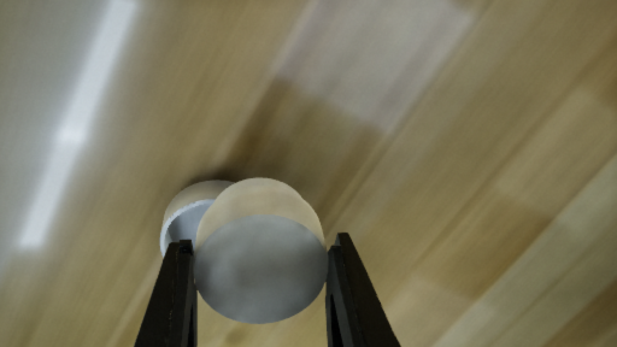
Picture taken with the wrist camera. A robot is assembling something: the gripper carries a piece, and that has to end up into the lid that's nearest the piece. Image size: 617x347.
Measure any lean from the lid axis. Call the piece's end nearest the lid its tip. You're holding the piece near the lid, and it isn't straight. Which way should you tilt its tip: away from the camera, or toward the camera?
toward
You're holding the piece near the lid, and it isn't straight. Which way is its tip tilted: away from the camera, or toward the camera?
away
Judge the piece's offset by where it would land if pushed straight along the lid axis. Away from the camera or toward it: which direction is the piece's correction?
Away from the camera.
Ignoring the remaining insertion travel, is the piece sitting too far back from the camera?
No.
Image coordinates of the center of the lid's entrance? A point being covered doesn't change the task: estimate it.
(216, 244)
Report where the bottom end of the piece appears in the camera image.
(259, 222)
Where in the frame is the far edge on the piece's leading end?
(258, 264)
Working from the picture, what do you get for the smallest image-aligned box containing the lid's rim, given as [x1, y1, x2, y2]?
[164, 203, 267, 282]
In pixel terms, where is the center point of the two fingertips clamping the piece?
(260, 251)
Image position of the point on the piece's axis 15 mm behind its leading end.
(260, 252)
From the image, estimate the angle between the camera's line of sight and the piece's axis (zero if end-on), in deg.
31
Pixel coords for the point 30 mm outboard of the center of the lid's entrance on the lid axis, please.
(212, 319)
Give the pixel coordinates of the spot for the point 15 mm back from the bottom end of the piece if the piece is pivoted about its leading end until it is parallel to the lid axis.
(261, 257)
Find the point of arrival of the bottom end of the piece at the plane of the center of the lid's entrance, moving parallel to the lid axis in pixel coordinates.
(258, 212)
